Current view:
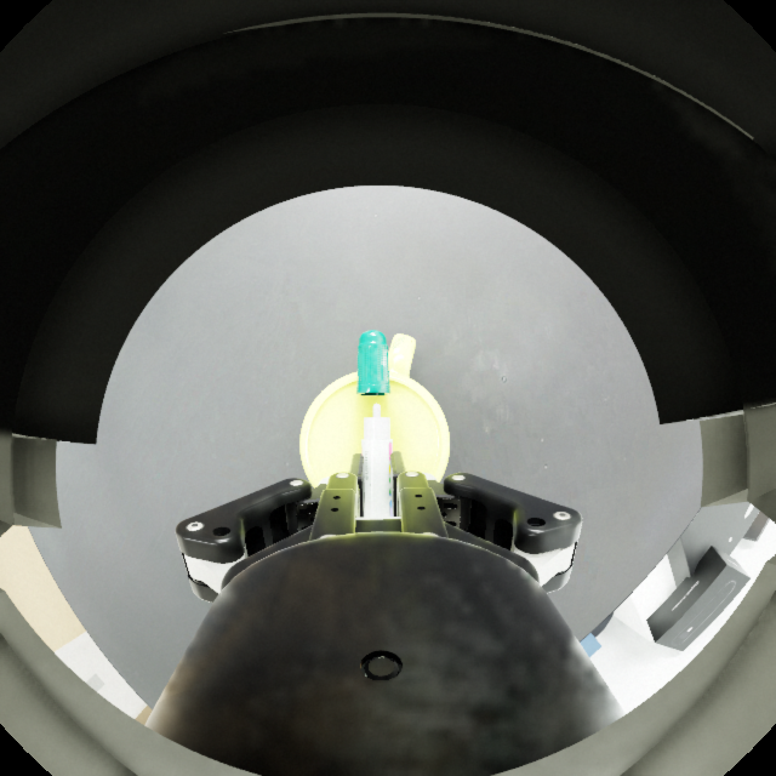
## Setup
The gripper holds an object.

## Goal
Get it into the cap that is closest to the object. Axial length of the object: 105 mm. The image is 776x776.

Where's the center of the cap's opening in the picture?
[373, 394]
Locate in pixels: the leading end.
[376, 403]
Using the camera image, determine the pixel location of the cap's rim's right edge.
[387, 394]
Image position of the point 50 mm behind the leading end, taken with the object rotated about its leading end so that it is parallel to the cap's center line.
[378, 498]
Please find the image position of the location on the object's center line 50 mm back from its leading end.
[378, 498]
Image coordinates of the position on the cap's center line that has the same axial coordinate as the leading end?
[373, 403]
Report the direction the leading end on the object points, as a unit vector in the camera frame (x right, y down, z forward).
[-0.02, -0.99, 0.11]
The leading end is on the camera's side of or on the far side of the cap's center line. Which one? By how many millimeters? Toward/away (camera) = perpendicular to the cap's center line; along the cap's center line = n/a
Hard to tell from this view: somewhere between 8.0 mm to the camera's side and 20.0 mm to the far side. I'd look again from closer, or from another side.
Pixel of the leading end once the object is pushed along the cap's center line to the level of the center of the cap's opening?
[376, 393]
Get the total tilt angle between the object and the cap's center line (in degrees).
0 degrees
